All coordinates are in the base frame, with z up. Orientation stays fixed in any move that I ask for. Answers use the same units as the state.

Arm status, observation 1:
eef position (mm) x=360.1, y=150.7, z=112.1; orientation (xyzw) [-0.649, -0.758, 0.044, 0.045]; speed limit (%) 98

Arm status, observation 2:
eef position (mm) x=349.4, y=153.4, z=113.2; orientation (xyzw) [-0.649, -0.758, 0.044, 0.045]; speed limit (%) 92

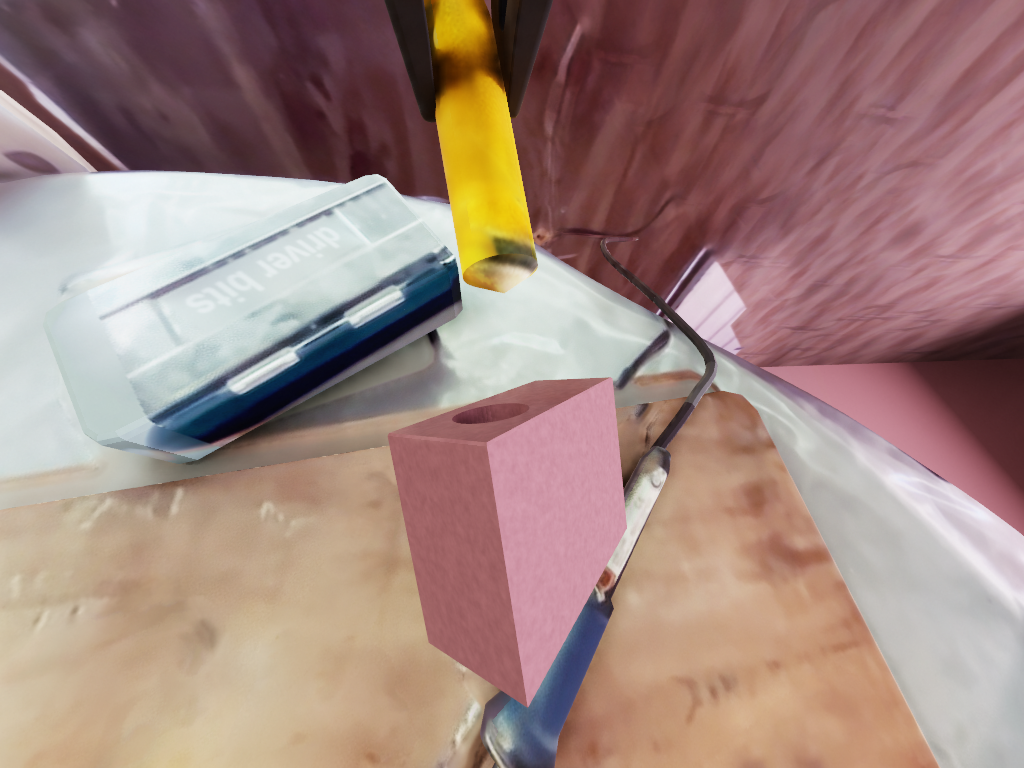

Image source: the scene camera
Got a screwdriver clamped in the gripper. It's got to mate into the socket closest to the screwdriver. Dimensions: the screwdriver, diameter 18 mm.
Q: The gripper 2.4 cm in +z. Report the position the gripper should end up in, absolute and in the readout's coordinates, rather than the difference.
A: x=349.4, y=153.4, z=137.2
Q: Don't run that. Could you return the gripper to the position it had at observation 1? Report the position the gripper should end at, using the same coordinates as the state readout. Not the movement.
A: x=360.1, y=150.7, z=112.1
